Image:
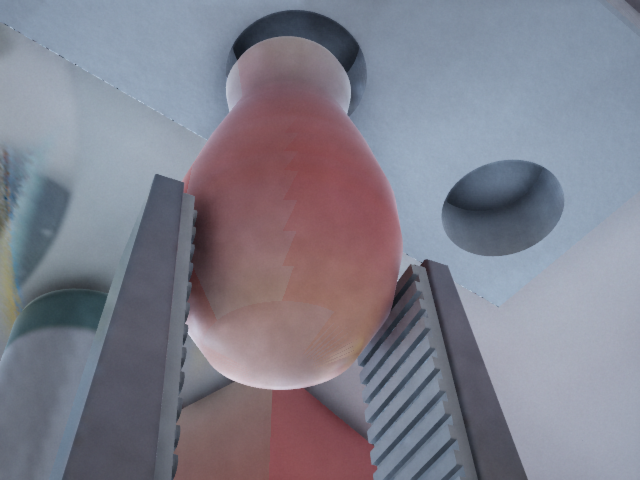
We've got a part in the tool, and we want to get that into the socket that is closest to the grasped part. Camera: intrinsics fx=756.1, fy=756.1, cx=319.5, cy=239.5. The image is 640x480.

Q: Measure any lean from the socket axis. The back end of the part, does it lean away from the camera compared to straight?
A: Yes

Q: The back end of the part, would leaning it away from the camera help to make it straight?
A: No

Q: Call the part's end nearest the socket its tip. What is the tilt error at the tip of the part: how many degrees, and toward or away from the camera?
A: 8° toward the camera

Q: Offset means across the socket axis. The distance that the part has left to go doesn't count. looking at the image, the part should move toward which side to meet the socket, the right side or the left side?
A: the right side
